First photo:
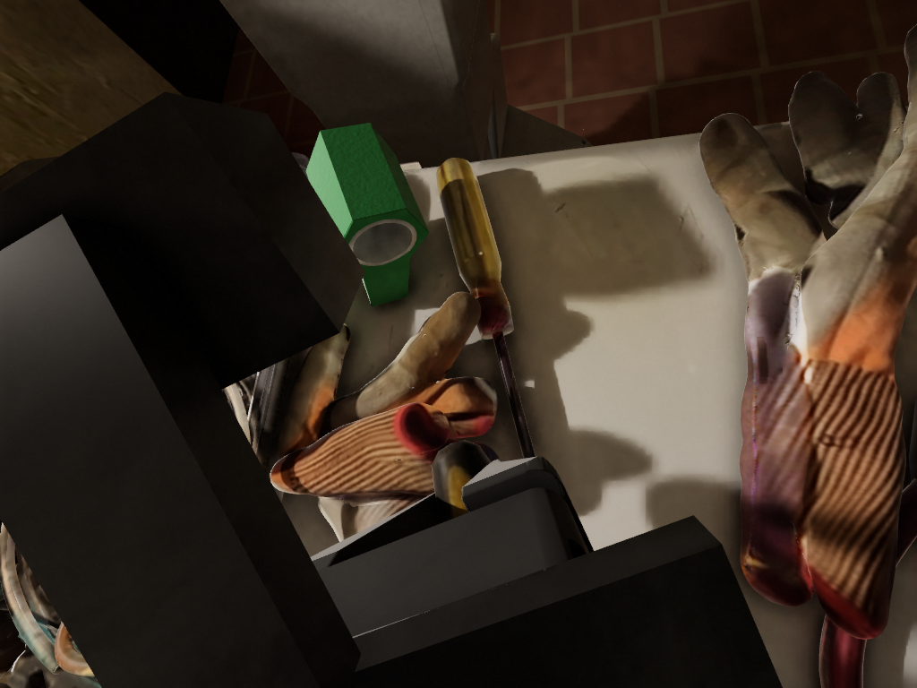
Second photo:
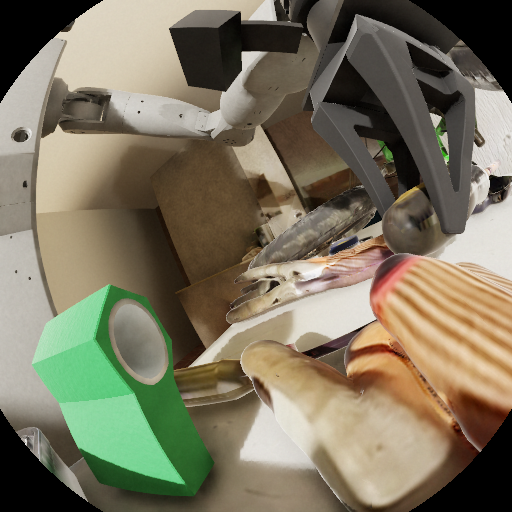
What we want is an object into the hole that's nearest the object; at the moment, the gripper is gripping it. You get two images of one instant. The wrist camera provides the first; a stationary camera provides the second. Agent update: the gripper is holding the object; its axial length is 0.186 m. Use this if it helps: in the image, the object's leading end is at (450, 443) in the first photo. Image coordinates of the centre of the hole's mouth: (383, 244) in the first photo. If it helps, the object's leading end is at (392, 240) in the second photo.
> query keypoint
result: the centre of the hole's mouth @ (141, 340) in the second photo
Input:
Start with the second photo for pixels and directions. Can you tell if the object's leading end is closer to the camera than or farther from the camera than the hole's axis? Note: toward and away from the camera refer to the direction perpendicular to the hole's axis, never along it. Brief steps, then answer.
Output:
The second photo: leading end at (392, 240), hole at (141, 340)
The first photo: leading end at (450, 443), hole at (383, 244)
Let g be the gap along the axis, d the offset away from the second photo's camera, and s the offset downward in the second photo
s ≈ 5.4 mm
In the second photo it looks 77.6 mm out along the axis: 0.81 g + 0.59 d - 0.02 s = 77.6
In the first photo it looks -3.6 mm across the axis (right is positive): 1.0 d + 0.02 s = -3.6
Solving: g = 98.6 mm, d = -3.7 mm
Answer: closer
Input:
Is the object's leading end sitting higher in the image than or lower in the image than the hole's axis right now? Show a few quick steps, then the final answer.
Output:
Leading end at (392, 240), hole at (141, 340)
Gap along the axis ≈ 99.1 mm
Pushed straight in, it lands at (142, 356)
Its miss has a component of 14.9 px down in the image
Scale that way ≈ 2.73 px/mm
Offset = 14.9 / 2.73 = 5.5 mm
Answer: lower
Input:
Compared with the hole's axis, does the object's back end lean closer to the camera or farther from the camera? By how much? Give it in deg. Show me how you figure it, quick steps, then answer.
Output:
Leading end at (392, 240)
50 mm back along its center line: (449, 201)
If it were straight, that would be at (450, 201)
The difference has a component of 1.1 px farther from the camera
At about 1.48 px/mm, that's 1.1 / 1.48 = 0.7 mm
Its back end leans asin(0.7 / 50) = 1° that way, so its leading end points closer to the camera
Answer: 1° farther
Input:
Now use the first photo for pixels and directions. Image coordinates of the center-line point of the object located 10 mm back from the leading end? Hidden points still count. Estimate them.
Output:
(459, 466)
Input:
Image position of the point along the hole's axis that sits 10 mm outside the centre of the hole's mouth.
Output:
(389, 260)
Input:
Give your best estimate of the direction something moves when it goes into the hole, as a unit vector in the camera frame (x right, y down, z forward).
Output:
[-0.37, -0.88, 0.29]
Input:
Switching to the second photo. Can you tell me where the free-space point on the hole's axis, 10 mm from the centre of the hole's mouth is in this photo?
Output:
(162, 332)
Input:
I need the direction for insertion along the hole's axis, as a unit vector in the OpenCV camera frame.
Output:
[-0.91, 0.42, -0.04]
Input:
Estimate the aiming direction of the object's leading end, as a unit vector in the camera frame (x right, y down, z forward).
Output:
[-0.91, 0.42, -0.06]
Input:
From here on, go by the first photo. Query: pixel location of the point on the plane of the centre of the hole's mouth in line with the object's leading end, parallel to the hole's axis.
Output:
(379, 253)
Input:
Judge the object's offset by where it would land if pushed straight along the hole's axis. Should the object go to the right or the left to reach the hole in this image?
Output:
The right
